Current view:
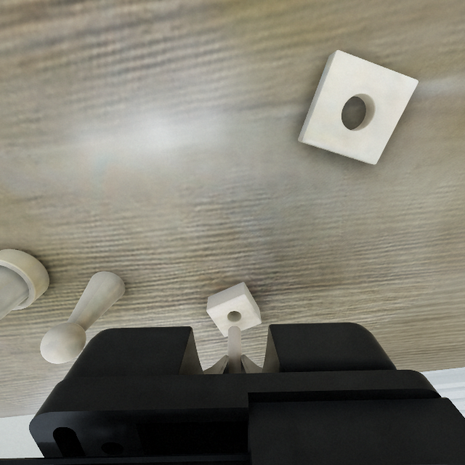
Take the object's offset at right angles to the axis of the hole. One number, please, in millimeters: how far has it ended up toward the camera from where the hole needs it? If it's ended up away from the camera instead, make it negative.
-8 mm
